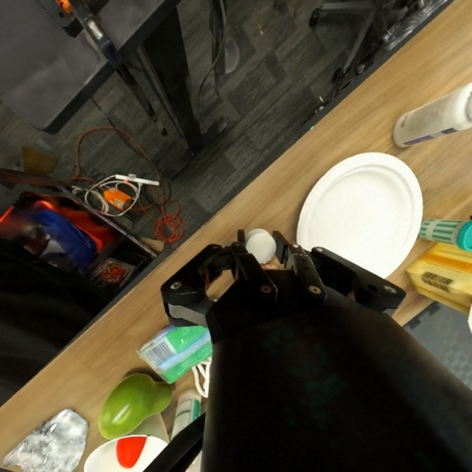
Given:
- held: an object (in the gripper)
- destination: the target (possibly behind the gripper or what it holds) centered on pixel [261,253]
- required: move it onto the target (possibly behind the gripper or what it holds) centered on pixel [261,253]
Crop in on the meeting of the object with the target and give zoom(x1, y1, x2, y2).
zoom(210, 190, 310, 290)
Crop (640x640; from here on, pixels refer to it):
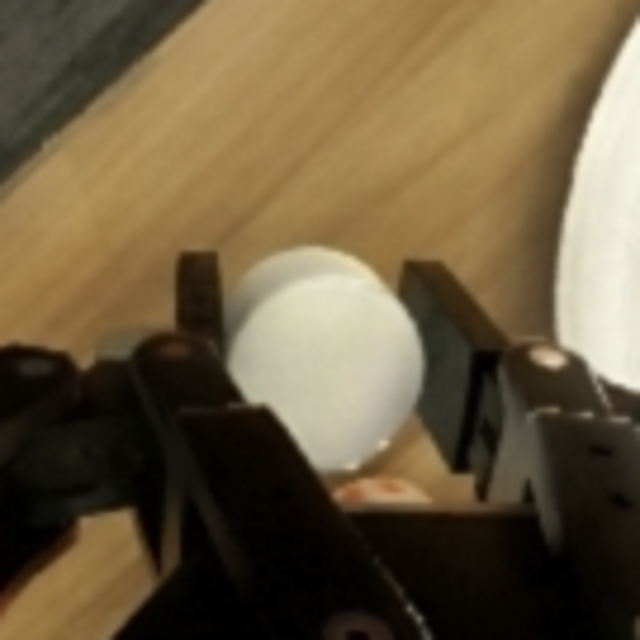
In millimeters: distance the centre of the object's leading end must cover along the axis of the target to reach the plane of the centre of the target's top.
9.7 mm
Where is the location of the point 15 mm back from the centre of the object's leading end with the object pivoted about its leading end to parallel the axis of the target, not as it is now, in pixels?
[332, 360]
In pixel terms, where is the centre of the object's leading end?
[306, 335]
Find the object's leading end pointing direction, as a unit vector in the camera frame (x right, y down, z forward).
[-0.02, -0.28, 0.96]
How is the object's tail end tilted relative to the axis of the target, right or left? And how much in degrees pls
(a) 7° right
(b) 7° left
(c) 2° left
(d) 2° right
b
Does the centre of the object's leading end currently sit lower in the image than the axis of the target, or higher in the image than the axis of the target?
higher
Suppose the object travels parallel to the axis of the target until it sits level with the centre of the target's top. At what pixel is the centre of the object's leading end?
[292, 322]
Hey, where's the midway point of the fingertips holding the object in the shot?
[304, 301]
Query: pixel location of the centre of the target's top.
[332, 404]
